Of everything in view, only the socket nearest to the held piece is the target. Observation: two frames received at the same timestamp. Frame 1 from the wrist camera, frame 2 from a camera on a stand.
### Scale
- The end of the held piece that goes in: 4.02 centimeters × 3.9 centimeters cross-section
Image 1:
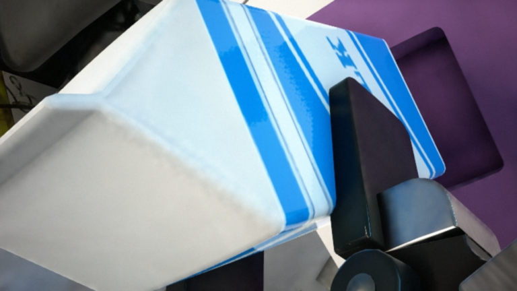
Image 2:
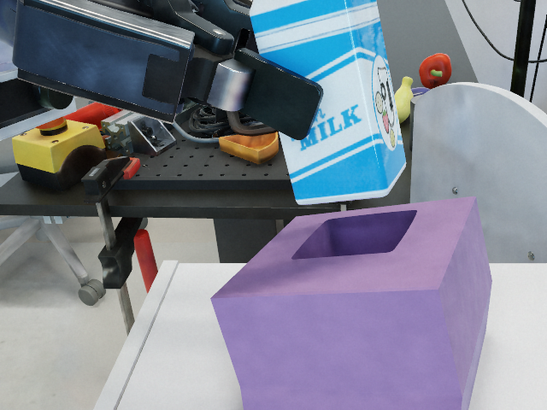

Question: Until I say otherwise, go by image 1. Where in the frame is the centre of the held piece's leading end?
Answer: x=356, y=133

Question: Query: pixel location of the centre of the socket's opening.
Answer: x=401, y=126

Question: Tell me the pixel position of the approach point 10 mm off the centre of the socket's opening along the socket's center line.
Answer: x=389, y=129

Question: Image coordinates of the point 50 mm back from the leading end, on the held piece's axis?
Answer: x=249, y=145

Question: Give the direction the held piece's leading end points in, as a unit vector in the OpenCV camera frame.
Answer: [0.57, -0.06, 0.82]

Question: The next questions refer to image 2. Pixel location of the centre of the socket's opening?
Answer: x=356, y=233

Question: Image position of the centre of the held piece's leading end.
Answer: x=353, y=186

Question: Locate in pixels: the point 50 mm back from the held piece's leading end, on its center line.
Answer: x=328, y=68

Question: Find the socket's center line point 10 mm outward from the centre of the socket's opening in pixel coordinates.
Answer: x=350, y=211

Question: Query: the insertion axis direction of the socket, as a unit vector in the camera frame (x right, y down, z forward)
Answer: [0.27, 0.93, 0.26]

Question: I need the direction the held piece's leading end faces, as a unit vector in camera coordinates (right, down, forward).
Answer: [0.24, 0.93, 0.29]

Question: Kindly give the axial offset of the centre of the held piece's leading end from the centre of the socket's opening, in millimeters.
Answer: 19 mm

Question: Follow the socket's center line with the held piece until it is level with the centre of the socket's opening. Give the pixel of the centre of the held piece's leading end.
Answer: x=364, y=227

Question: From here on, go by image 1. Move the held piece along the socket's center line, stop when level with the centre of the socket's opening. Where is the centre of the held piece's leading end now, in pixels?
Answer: x=382, y=128

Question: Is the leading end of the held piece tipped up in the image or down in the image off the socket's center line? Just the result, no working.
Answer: Down

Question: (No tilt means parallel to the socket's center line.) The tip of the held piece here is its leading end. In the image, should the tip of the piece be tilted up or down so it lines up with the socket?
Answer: up

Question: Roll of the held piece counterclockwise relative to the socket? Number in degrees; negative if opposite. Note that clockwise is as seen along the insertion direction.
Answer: 2

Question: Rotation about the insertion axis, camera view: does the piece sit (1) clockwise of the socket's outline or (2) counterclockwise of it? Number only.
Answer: 2

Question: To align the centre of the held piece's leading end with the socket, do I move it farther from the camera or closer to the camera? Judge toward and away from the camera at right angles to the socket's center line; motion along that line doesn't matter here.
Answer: Closer

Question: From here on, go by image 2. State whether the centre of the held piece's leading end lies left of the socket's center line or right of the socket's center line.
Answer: Right
